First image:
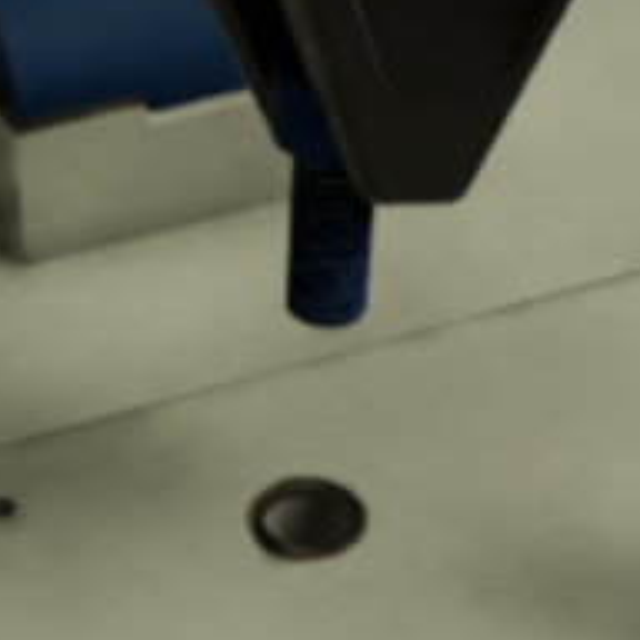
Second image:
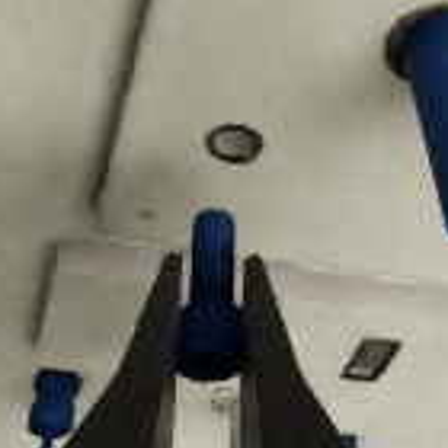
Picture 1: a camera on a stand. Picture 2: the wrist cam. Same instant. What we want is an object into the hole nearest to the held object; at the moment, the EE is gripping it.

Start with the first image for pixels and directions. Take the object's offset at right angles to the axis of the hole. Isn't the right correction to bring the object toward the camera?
Yes
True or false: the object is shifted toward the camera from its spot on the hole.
False
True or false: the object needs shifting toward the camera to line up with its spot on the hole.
True
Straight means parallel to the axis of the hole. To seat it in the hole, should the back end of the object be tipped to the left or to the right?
left
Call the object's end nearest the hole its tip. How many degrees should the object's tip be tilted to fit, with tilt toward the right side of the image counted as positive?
1.8°
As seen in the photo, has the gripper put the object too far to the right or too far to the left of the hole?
It has put it too far to the right.
